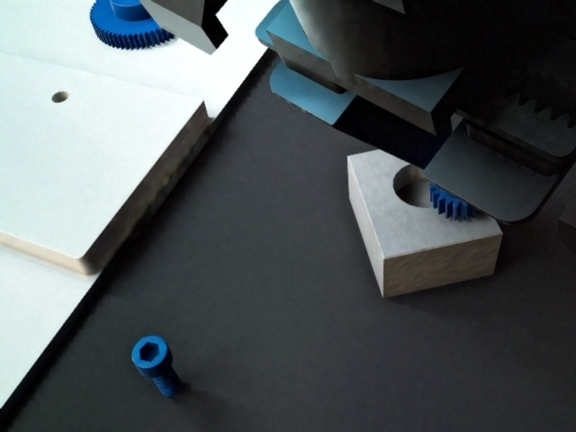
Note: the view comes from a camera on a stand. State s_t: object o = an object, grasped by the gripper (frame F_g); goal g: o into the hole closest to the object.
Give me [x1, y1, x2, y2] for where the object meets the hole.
[340, 120, 560, 340]
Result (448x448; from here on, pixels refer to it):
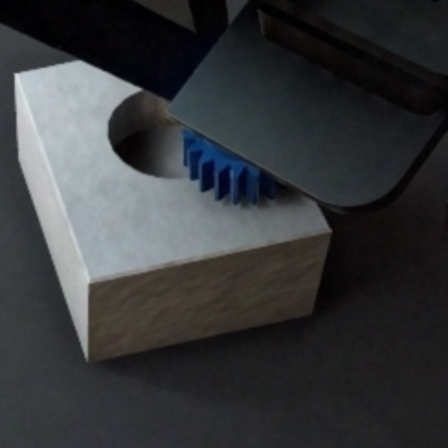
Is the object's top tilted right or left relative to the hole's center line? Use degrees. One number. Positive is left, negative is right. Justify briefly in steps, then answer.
Bottom at [243, 155]
10 mm back along its center line: [243, 126]
If it were straight, that would be at [248, 119]
The difference has a component of 4.4 px left
At about 5.63 px/mm, that's 4.4 / 5.63 = 0.8 mm
Its top leans asin(0.8 / 10) = 5° that way, so its bottom points right
=> 5
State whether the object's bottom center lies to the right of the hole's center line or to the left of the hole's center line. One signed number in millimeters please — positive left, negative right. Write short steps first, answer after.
Bottom at [243, 155], hole at [171, 130]
Gap along the axis ≈ 3.6 mm
Pushed straight in, it lands at [241, 167]
Its miss has a component of 74.0 px right
Scale that way ≈ 5.27 px/mm
Offset = 74.0 / 5.27 = 14.0 mm
=> -14.0
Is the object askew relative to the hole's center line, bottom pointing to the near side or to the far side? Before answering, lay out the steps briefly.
If it were straight, the object would be seen about 41° from end-on
It's seen about 32° from end-on
Its top leans 41 - 32 = 9° to the near side, so its bottom points to the far side
=> far side
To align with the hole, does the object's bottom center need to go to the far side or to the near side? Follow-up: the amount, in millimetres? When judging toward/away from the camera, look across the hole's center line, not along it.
far side, 7.6 mm
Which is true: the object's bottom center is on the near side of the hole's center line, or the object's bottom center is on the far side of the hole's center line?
near side
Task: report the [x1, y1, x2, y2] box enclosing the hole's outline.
[107, 85, 236, 178]
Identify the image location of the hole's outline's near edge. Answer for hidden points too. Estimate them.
[164, 178]
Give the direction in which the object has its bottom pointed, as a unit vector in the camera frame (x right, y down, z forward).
[0.22, 0.51, 0.83]
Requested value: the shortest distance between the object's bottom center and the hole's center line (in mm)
16.0 mm
